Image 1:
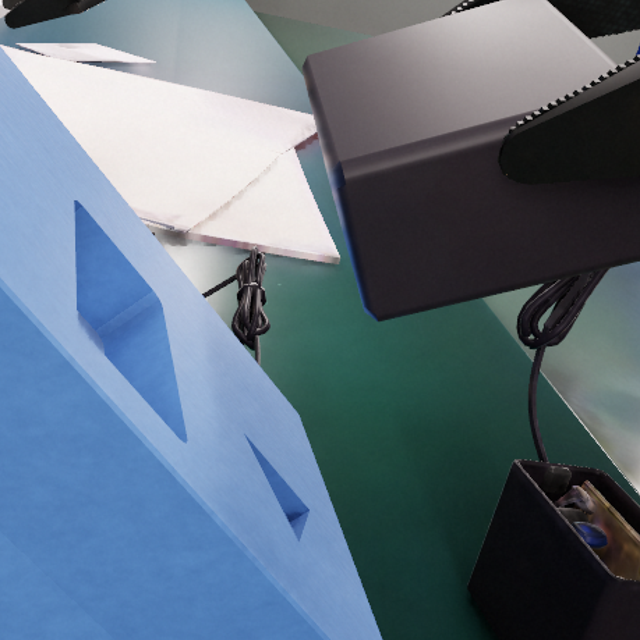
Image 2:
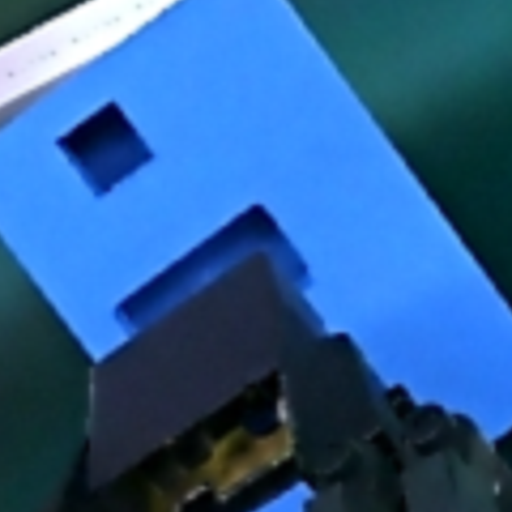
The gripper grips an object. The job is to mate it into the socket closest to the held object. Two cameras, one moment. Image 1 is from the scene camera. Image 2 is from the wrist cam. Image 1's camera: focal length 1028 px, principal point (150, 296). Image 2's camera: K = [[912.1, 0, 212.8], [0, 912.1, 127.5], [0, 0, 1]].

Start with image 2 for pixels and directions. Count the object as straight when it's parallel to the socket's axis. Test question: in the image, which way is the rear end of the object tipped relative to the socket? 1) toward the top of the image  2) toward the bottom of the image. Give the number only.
2
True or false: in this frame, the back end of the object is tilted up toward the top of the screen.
False
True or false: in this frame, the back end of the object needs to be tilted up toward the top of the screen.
True
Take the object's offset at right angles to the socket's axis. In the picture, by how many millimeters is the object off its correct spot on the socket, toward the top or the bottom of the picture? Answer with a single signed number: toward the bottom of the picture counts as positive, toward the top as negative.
+1.9 mm
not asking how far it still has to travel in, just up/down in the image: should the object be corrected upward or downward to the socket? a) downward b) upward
b
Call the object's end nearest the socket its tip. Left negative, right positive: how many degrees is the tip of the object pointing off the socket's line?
-5°
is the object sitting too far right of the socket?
no
